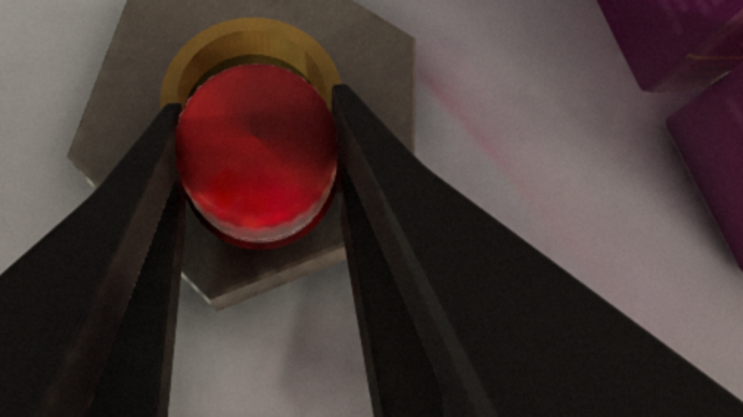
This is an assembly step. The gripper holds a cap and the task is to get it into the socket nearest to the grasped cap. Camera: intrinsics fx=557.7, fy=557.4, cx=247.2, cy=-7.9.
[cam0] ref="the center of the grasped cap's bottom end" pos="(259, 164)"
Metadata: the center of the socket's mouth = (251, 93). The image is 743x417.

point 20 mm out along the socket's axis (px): (248, 51)
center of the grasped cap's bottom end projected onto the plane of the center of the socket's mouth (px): (260, 175)
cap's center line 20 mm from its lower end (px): (256, 140)
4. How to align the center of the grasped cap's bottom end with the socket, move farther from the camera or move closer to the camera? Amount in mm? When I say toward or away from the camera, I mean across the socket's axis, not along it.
farther, 20.1 mm
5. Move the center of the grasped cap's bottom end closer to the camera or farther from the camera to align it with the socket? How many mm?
farther, 20.1 mm
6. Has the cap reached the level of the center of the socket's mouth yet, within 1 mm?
no
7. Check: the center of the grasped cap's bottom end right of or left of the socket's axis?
right
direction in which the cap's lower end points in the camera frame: [0.04, 0.49, 0.87]
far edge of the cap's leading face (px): (254, 90)
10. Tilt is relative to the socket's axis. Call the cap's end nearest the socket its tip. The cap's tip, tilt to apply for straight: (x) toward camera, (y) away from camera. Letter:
x
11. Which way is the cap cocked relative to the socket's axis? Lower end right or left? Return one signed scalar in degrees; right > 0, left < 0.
1
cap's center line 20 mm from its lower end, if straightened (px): (257, 126)
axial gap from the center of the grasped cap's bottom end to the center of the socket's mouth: 7.1 mm
